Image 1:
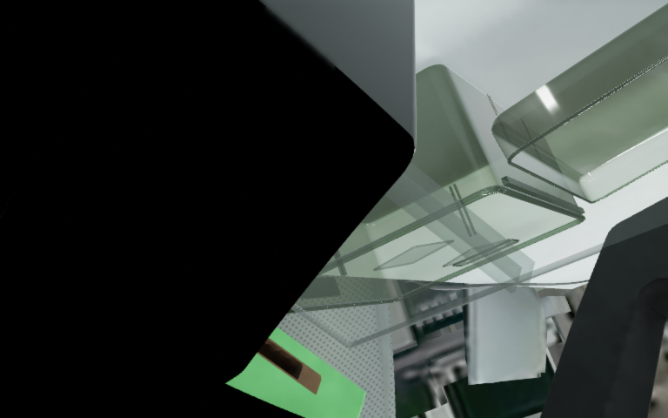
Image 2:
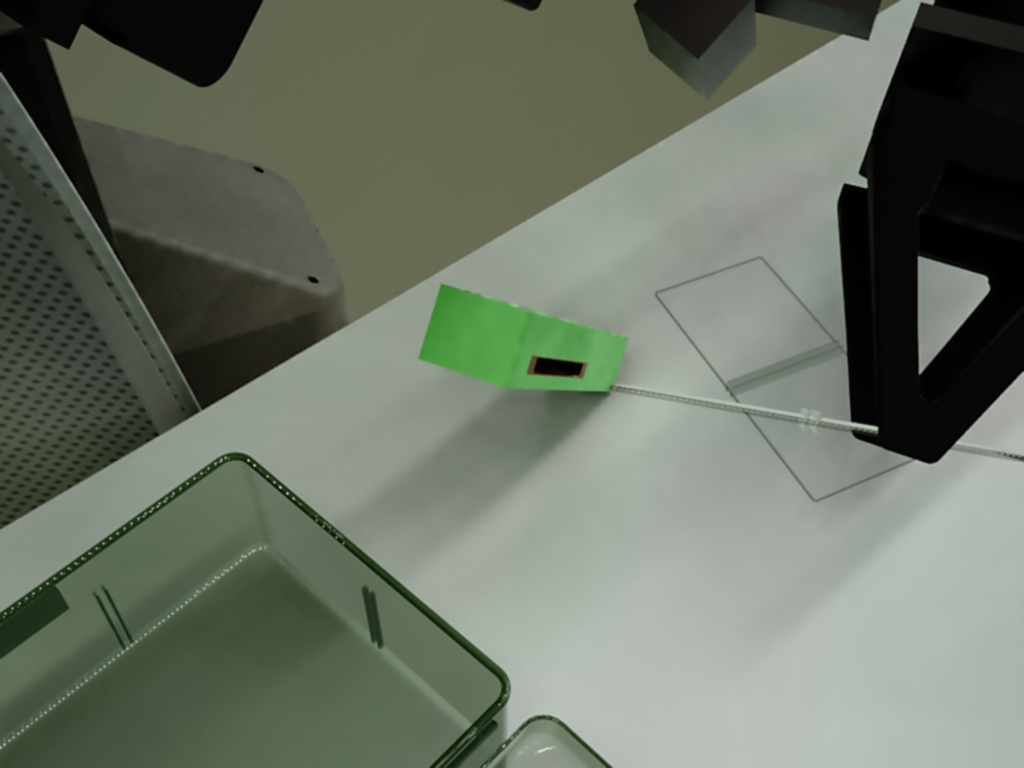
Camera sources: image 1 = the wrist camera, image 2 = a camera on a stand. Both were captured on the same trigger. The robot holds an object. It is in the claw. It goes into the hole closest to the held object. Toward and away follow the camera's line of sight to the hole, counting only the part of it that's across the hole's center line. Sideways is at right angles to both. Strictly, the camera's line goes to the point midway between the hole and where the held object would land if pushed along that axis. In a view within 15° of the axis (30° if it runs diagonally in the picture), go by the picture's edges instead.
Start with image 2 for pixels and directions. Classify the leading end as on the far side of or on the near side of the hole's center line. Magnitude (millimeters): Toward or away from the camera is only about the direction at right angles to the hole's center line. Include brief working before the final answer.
Image 2: leading end at (620,387), hole at (560,368)
Image 1: leading end at (260,284), hole at (215,311)
Let g be the gap along the axis, d the offset away from image 2's camera, and s the offset downward in image 2
s ≈ -0.3 mm
In image 2 it looks 18.6 mm out along the axis: 0.97 g + 0.25 d = 18.6
In image 1 it looks 0.3 mm across the axis (down is positive): -0.92 d - 0.39 s = 0.3
Solving: g = 19.2 mm, d = -0.2 mm
So: Near side, 0.2 mm
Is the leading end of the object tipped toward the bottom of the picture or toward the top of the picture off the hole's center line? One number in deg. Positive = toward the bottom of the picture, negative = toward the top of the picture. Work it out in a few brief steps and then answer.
Leading end at (620,387)
50 mm back along its center line: (795,417)
If it were straight, that would be at (788,442)
The difference has a component of 26.4 px toward the top of the picture
At about 3.57 px/mm, that's 26.4 / 3.57 = 7.4 mm
Its rear end leans asin(7.4 / 50) = 9° that way, so its leading end points toward the bottom of the picture
So: +9
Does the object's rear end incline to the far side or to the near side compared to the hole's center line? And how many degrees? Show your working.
If it were straight, the object would be seen about 79° from end-on
It's seen about 83° from end-on
Its rear end leans 83 - 79 = 4° to the far side, so its leading end points to the near side
So: Far side, 4°
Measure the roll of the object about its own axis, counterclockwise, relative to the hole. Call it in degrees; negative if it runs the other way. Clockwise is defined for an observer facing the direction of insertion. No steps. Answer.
0
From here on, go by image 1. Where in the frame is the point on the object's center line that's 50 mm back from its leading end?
(395,198)
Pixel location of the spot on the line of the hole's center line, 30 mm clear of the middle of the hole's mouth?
(289,265)
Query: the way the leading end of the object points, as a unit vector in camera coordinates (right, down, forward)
[-0.52, 0.36, 0.78]
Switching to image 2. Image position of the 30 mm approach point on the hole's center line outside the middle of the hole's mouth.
(655,399)
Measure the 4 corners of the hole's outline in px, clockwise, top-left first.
(537,357), (583,363), (579,376), (533,373)
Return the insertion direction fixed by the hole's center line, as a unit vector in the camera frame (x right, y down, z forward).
[-0.91, -0.31, 0.29]
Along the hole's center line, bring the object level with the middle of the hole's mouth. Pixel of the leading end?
(560,367)
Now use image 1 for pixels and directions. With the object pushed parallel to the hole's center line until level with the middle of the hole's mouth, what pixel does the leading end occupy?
(216,313)
